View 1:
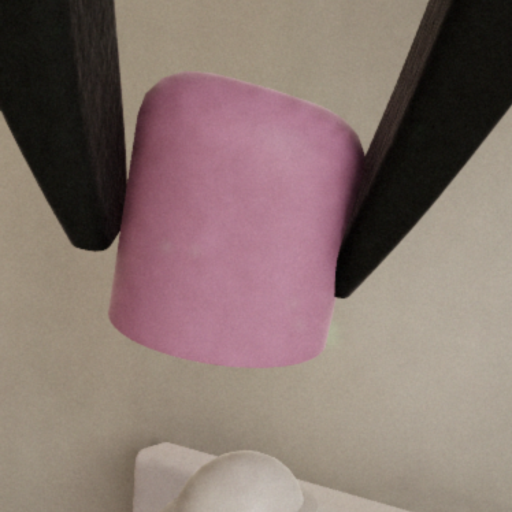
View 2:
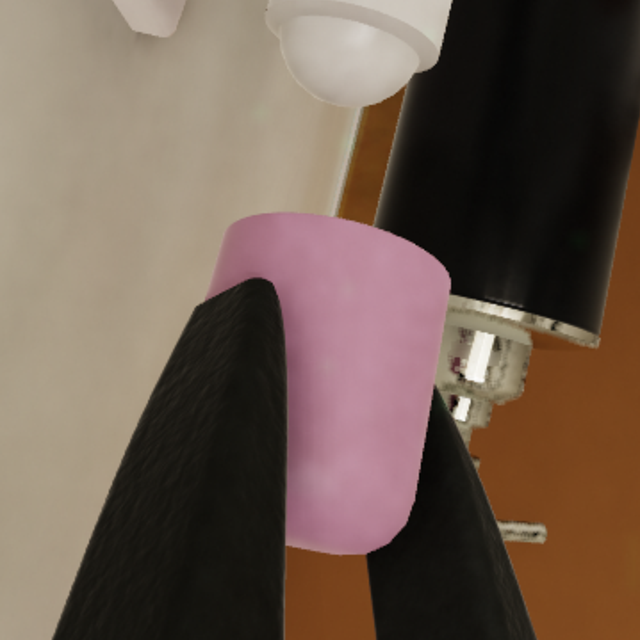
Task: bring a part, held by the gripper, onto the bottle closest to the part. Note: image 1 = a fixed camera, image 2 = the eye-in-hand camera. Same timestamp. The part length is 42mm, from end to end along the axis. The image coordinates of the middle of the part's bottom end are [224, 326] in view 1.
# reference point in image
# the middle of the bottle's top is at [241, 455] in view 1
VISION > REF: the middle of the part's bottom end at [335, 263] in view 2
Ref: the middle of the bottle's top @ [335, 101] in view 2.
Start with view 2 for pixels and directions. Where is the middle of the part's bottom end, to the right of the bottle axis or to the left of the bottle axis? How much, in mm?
6.5 mm right
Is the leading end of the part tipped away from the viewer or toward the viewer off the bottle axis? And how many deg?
15° away
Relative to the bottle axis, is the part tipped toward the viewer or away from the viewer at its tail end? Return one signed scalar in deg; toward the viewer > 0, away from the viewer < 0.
+15
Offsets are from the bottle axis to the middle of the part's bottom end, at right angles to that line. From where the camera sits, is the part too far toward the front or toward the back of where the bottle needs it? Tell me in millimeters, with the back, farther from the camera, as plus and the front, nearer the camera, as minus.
-2.7 mm
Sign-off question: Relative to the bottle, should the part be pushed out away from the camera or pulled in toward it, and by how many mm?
Out away from the camera, 2.7 mm
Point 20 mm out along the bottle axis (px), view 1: [242, 355]
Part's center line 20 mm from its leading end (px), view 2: [308, 386]
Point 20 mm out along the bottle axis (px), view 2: [306, 215]
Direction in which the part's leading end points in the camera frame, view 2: [0.21, -0.88, 0.43]
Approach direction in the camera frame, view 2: [0.24, -0.95, 0.18]
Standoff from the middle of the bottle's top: 26.7 mm
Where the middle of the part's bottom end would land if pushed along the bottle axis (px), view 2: [374, 106]
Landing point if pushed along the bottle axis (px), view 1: [223, 468]
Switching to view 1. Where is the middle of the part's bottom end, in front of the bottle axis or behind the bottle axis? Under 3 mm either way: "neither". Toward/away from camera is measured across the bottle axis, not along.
In front
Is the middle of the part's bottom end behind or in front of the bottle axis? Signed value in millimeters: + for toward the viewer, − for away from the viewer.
+6.2
